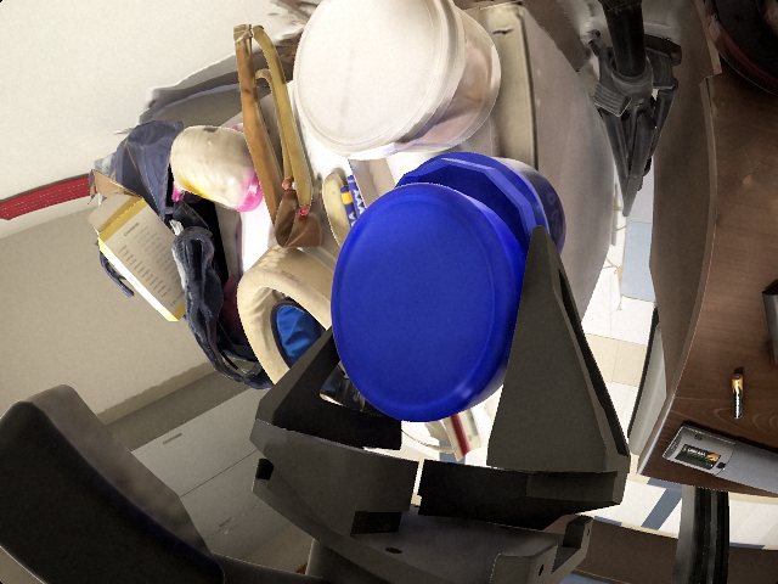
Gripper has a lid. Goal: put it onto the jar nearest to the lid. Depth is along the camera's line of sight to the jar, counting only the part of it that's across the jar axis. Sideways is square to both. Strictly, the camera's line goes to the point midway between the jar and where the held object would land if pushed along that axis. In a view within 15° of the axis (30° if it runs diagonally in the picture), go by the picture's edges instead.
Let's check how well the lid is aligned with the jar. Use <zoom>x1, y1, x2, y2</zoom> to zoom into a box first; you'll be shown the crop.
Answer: <zoom>240, 100, 670, 530</zoom>
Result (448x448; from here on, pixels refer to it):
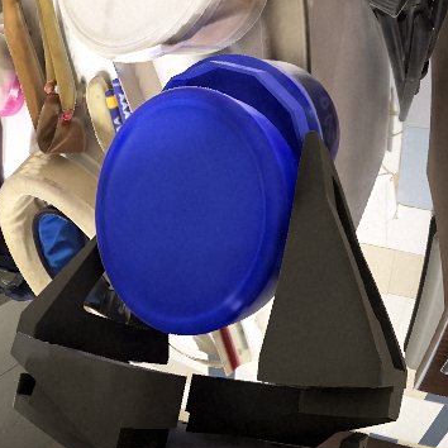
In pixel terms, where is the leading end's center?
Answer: (195, 211)
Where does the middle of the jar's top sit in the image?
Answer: (215, 156)
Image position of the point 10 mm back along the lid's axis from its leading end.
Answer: (175, 211)
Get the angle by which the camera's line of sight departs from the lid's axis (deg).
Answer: 38 degrees
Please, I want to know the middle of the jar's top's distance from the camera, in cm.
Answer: 12.9 cm
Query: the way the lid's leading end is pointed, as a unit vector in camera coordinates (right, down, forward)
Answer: [0.71, 0.04, 0.71]
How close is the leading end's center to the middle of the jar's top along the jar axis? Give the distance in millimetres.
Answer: 21.6 mm
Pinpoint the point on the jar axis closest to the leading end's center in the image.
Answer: (182, 171)
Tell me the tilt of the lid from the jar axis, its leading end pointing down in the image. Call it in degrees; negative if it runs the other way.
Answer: 20
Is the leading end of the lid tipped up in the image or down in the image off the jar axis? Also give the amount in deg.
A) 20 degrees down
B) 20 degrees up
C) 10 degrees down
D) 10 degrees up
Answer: A
